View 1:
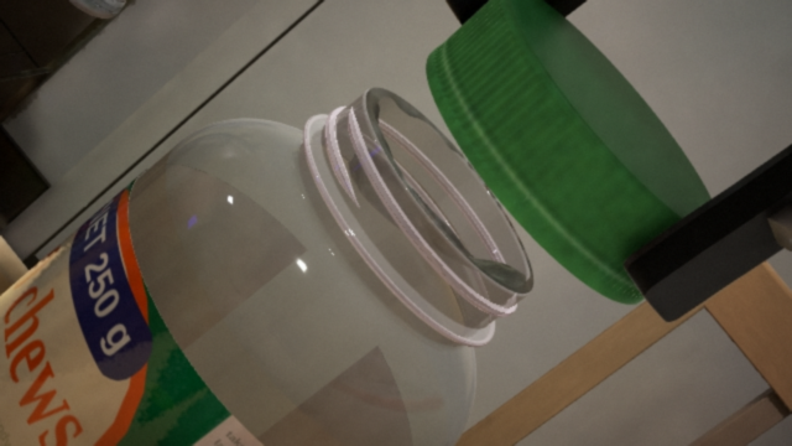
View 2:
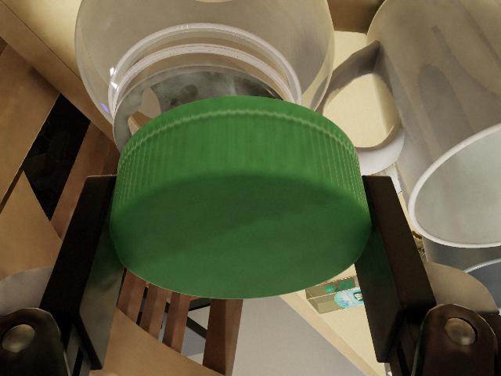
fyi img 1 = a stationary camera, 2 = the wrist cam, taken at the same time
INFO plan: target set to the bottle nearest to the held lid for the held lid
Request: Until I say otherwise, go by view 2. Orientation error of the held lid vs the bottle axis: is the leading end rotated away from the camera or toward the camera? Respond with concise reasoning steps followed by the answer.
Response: If it were straight, the held lid would be seen about 50° from end-on
It's seen about 54° from end-on
Its rear end leans 54 - 50 = 4° away from the camera, so its leading end points toward the camera
Answer: toward
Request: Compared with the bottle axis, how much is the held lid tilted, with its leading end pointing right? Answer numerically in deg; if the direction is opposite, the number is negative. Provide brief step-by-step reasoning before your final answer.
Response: Leading end at (239, 182)
10 mm back along its center line: (240, 216)
If it were straight, that would be at (240, 214)
The difference has a component of 0.3 px left
At about 4.24 px/mm, that's 0.3 / 4.24 = 0.1 mm
Its rear end leans asin(0.1 / 10) = 1° that way, so its leading end points right
Answer: 1
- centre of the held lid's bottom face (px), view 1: (537, 175)
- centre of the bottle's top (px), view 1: (451, 188)
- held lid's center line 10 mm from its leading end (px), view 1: (578, 140)
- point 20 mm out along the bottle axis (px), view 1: (534, 123)
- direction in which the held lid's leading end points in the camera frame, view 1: [-0.71, 0.61, 0.34]
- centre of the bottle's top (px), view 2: (206, 140)
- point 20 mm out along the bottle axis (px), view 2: (204, 198)
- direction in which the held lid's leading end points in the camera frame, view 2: [-0.03, -0.81, 0.58]
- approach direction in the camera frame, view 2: [-0.04, -0.77, 0.63]
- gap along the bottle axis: 15.1 mm
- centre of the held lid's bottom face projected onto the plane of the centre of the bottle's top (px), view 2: (238, 139)
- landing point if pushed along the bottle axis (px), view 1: (473, 224)
